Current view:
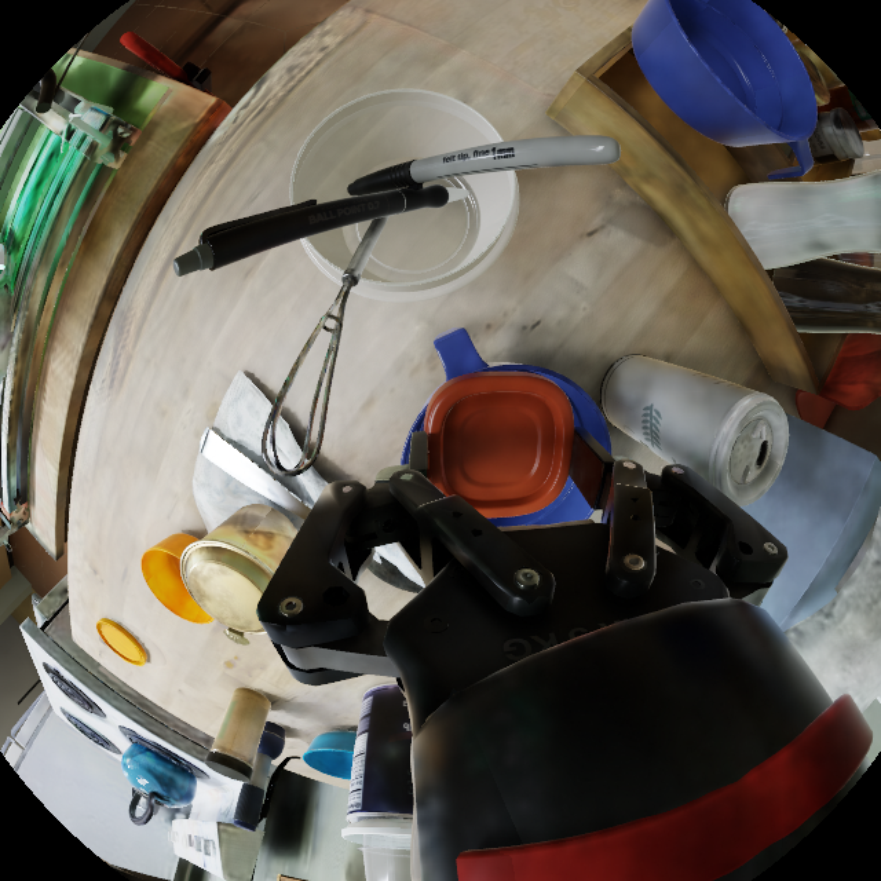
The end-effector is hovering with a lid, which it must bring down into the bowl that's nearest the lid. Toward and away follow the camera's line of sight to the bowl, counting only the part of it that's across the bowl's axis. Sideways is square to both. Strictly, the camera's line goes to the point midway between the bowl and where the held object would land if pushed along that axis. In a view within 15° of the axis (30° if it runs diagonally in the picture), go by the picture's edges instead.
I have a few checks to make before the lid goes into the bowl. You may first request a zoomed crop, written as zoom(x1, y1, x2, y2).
zoom(220, 210, 740, 730)
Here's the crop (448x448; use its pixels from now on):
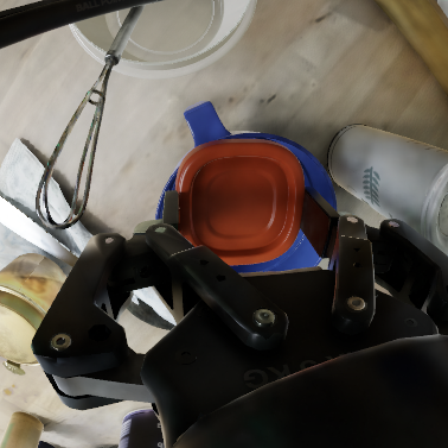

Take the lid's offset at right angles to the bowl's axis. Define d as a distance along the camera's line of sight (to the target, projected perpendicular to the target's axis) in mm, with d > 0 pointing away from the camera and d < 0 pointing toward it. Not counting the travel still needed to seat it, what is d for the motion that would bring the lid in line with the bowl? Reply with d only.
18

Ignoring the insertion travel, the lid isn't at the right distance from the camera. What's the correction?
Move it farther from the camera.

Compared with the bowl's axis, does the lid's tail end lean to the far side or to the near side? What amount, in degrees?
near side, 0.3 degrees

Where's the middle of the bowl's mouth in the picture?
(251, 229)

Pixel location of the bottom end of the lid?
(239, 202)

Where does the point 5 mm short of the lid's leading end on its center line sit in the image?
(241, 206)

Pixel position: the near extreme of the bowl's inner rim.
(209, 148)

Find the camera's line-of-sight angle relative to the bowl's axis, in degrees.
28.2 degrees

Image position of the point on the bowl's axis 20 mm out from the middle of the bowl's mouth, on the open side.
(259, 246)

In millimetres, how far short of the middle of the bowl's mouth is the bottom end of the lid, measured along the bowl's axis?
2 mm

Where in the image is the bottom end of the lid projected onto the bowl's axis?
(251, 230)

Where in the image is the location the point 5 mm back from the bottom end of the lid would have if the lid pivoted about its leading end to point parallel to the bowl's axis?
(241, 206)

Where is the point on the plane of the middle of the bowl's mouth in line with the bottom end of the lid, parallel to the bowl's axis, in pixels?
(239, 201)
